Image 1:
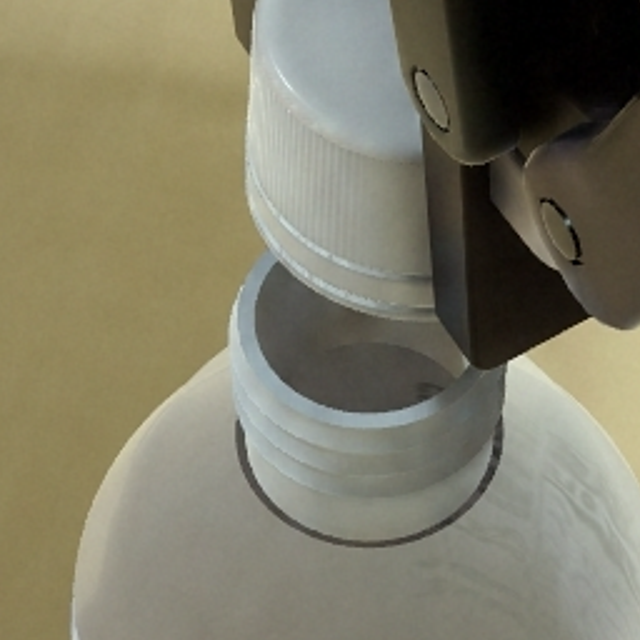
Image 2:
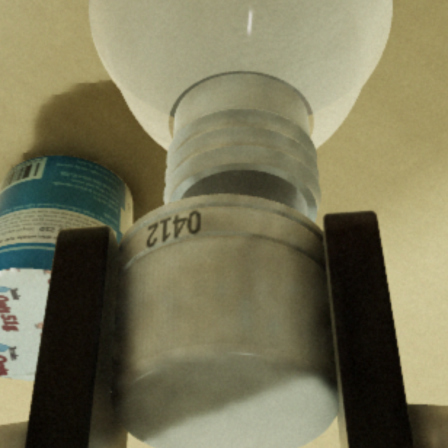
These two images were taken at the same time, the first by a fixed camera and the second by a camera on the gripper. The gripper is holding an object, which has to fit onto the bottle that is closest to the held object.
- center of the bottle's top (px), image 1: [369, 315]
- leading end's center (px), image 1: [422, 175]
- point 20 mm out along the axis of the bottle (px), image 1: [368, 192]
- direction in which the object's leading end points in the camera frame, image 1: [-0.06, 0.55, 0.83]
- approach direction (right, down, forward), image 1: [-0.05, 0.56, 0.83]
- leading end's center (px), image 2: [224, 263]
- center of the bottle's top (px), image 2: [242, 213]
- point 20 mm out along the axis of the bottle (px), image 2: [243, 317]
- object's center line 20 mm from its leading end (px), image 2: [224, 389]
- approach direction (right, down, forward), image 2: [0.02, -0.68, 0.73]
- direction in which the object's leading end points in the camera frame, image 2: [0.02, -0.68, 0.73]
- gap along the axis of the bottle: 15 mm
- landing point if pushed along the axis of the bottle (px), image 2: [225, 186]
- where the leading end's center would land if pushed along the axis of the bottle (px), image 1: [421, 268]
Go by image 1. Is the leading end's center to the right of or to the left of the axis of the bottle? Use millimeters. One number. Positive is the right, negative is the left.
5
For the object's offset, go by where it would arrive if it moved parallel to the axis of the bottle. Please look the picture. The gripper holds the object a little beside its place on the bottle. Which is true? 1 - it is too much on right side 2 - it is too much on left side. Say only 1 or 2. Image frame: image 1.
1
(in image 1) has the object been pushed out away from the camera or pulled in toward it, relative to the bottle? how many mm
pushed out away from the camera, 5 mm
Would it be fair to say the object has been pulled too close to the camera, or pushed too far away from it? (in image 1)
pushed
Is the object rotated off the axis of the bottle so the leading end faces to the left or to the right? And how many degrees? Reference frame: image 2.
0 degrees
